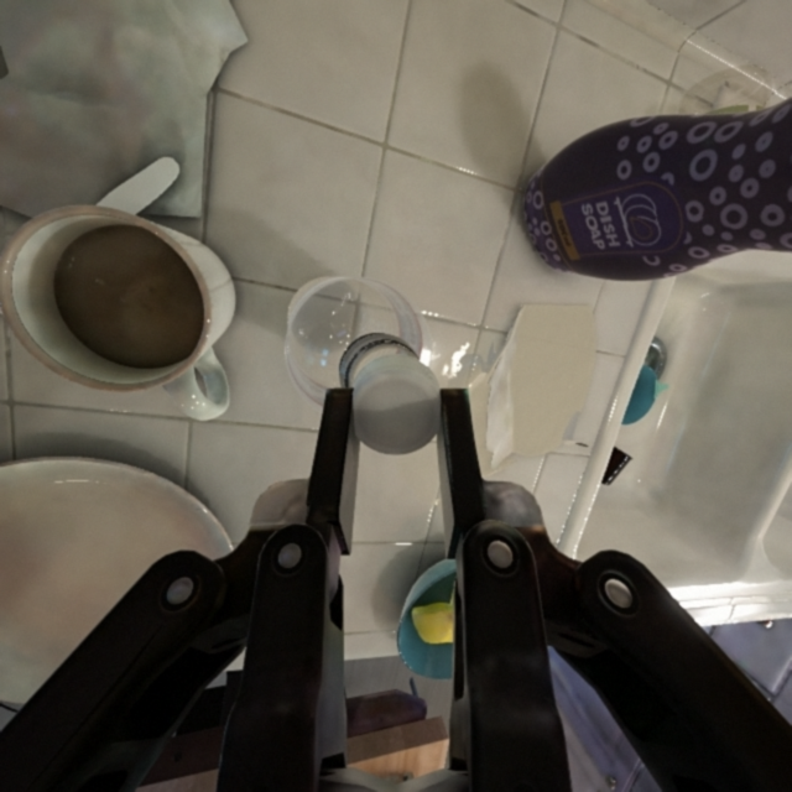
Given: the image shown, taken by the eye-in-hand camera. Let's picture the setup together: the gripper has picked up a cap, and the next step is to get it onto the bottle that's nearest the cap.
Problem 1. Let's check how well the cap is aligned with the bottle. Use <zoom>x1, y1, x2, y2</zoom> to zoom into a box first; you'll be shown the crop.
<zoom>340, 320, 500, 480</zoom>
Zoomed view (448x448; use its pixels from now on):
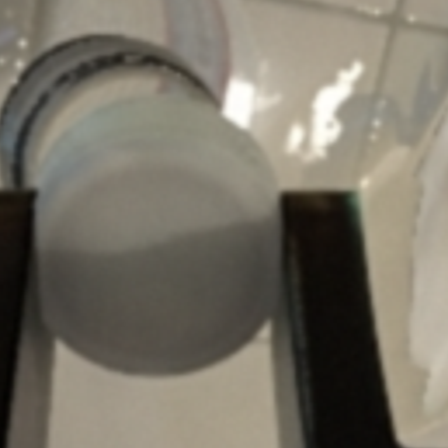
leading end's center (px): [155, 212]
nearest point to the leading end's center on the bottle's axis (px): [152, 196]
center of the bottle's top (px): [135, 177]
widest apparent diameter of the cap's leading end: 249 px
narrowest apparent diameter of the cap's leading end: 228 px
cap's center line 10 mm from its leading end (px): [155, 253]
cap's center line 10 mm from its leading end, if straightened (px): [182, 243]

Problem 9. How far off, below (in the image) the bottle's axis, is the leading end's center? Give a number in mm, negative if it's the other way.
1.8

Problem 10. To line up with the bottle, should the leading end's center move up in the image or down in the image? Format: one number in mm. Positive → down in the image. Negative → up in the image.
-1.8

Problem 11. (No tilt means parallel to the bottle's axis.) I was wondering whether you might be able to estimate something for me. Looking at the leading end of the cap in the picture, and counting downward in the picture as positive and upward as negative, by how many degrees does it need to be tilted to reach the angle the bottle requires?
+5°
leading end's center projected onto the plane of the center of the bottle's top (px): [137, 192]
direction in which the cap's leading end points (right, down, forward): [0.00, -0.39, 0.92]

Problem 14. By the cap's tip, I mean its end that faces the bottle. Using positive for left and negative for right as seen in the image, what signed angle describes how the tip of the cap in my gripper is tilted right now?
-15°

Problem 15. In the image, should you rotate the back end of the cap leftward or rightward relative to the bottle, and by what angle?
Rightward, 15°
